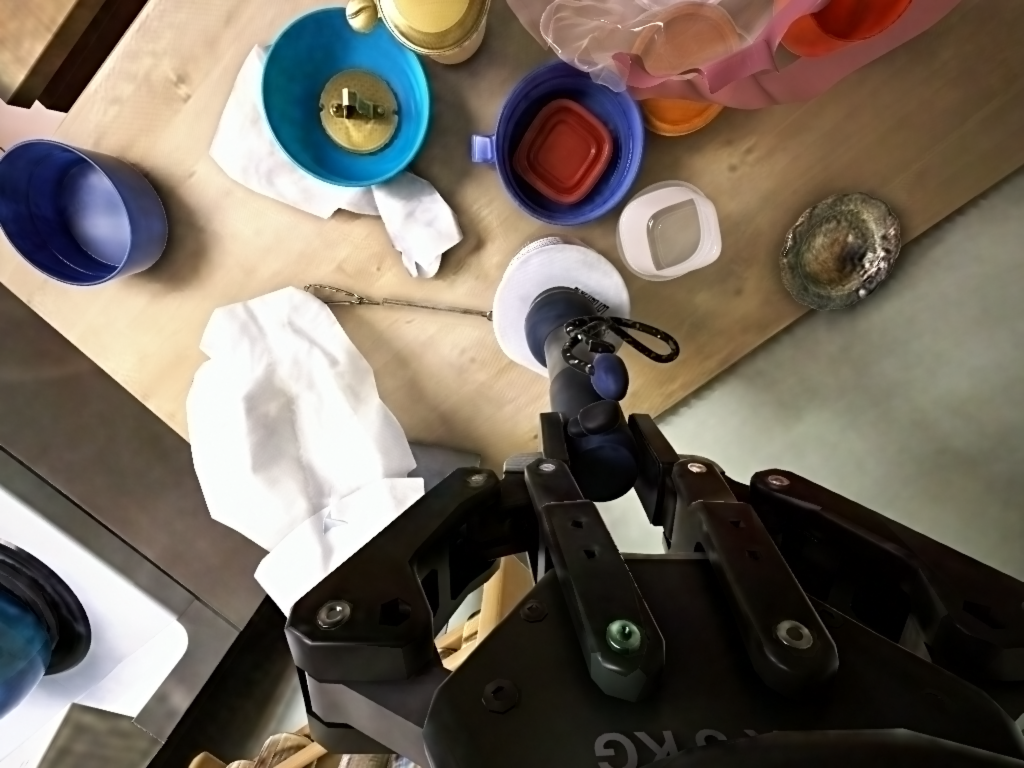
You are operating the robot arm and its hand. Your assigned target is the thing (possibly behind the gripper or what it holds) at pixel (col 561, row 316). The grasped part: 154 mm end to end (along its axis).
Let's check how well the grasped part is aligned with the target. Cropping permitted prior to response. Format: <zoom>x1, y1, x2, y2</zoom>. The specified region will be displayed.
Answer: <zoom>480, 160, 740, 420</zoom>
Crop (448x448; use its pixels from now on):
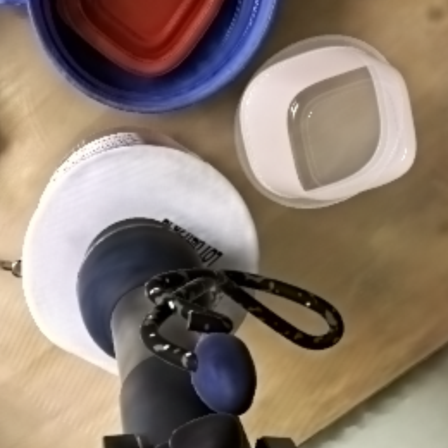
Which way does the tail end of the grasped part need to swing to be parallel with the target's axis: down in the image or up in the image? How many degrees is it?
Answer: up, 6°
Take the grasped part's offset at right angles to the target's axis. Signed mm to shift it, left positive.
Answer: -1.7 mm
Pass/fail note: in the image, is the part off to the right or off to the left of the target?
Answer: Off to the left
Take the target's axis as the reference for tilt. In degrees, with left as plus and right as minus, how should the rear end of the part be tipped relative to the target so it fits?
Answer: +2°
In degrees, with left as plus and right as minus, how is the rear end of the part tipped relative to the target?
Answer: -2°
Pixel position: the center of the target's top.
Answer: [140, 269]
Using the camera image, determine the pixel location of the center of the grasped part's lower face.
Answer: [136, 271]
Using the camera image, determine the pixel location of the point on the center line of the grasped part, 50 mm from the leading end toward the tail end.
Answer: [151, 325]
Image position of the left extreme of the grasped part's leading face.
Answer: [81, 271]
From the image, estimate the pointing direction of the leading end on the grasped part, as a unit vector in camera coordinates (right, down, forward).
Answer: [0.00, -0.45, 0.89]
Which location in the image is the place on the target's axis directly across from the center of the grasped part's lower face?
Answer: [141, 272]
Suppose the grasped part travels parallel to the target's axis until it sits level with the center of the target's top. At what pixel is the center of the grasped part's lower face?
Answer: [135, 267]
